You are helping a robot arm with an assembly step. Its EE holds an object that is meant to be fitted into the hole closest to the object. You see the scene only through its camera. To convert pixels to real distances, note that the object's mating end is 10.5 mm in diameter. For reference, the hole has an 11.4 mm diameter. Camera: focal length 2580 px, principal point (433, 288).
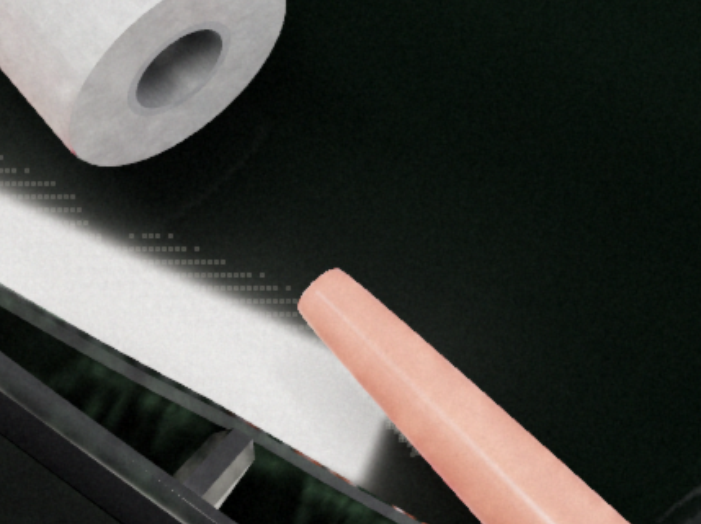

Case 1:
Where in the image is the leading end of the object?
(312, 283)
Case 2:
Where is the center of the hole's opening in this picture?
(179, 69)
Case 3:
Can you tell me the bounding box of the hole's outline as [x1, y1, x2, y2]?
[136, 29, 222, 108]
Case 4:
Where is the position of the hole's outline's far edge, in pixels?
(195, 87)
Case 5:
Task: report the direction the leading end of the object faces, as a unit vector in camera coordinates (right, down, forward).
[-0.68, -0.68, 0.28]
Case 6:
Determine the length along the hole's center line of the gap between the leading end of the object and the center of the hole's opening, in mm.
27.7
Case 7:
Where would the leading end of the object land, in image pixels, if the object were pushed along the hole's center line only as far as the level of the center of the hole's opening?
(157, 105)
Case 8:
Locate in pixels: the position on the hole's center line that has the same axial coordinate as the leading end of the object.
(336, 248)
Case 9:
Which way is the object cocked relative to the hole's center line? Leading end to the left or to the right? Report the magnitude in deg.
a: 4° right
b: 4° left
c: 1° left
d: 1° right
b
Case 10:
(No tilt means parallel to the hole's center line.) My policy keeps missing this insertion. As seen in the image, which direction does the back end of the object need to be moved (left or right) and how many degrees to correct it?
Left, 4 degrees
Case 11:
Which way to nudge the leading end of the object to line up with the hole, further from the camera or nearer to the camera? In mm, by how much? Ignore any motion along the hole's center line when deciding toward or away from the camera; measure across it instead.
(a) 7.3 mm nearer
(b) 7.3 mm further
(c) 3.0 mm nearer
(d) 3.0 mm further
c
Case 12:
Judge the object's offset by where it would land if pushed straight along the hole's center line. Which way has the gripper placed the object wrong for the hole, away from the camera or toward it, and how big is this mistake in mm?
Away from the camera, 3.0 mm.
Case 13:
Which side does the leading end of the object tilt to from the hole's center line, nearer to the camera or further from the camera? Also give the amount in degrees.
4° nearer
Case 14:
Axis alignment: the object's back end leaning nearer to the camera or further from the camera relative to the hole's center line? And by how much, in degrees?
4° further
